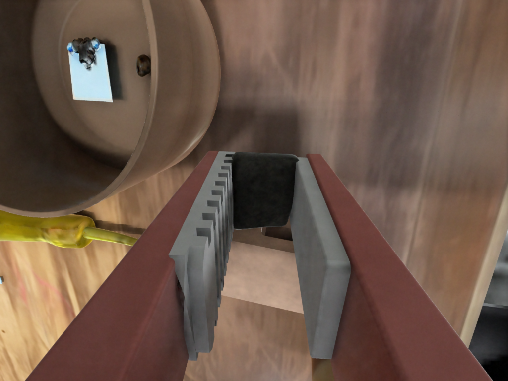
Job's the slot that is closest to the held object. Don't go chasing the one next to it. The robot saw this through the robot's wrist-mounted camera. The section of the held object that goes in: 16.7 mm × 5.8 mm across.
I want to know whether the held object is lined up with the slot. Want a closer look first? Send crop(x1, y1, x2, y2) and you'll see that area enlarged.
crop(130, 110, 350, 330)
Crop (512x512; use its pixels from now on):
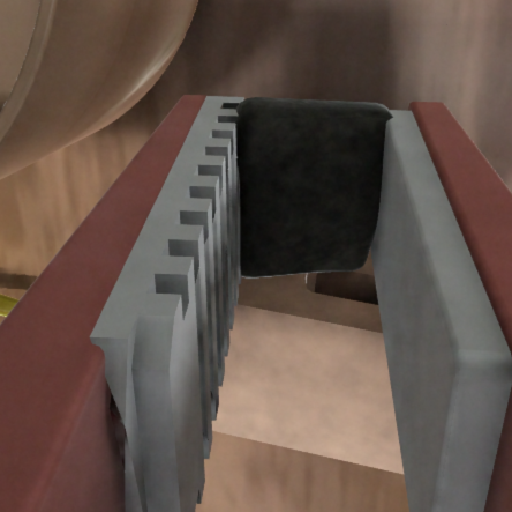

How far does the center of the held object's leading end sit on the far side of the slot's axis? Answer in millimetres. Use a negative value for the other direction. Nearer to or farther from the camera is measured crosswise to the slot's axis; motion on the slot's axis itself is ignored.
-12.2

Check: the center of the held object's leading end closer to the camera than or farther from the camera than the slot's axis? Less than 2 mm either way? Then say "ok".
closer

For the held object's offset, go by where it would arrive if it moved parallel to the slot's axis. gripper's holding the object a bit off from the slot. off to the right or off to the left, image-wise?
to the left

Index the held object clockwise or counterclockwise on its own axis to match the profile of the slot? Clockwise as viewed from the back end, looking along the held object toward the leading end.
clockwise

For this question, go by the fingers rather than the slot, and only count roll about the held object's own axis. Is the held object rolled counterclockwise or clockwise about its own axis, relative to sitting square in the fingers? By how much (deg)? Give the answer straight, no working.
11° counterclockwise

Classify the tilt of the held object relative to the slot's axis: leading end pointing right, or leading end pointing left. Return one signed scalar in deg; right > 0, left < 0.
-1

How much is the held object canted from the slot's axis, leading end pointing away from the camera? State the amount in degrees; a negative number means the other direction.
1

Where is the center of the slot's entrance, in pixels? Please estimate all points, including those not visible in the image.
(365, 287)

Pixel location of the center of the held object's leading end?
(299, 268)

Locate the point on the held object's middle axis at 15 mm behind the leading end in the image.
(314, 159)

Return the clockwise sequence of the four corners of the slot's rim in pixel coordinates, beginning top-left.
(309, 263), (426, 285), (426, 314), (301, 290)

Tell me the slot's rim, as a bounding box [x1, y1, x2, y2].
[301, 263, 426, 314]

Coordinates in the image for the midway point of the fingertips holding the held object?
(309, 180)

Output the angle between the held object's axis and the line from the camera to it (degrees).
51

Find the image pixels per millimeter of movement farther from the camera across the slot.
4.4

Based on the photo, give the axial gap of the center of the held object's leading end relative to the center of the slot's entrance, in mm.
10.8

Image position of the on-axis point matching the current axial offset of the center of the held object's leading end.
(376, 225)

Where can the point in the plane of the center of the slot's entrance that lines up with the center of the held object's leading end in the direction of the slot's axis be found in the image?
(292, 336)

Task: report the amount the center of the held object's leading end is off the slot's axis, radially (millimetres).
15.0
